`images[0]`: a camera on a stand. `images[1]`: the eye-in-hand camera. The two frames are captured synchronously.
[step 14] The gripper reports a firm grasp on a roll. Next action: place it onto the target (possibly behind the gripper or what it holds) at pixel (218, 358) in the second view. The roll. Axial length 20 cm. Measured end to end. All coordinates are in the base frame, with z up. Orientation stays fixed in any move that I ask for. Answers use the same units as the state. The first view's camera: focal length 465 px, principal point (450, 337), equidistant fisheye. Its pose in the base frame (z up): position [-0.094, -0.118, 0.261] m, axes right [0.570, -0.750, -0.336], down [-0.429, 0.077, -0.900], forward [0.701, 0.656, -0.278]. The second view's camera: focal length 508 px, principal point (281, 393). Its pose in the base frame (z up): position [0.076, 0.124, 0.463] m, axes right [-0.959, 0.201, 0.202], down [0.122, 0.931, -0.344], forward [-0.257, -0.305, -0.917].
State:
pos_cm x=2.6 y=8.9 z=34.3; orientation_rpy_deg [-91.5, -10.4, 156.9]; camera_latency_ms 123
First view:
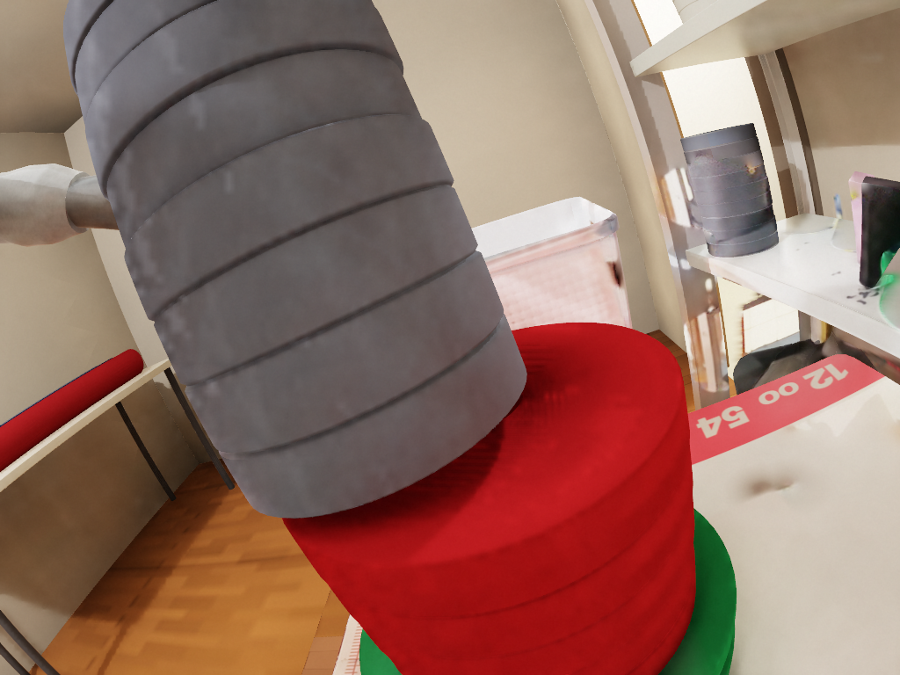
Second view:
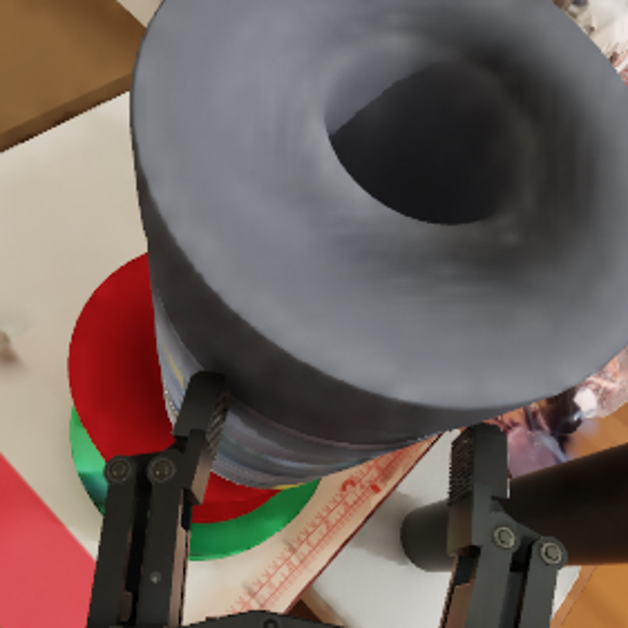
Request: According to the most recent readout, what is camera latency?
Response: 123 ms
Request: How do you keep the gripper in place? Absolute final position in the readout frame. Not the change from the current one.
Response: x=2.6 y=8.9 z=34.3
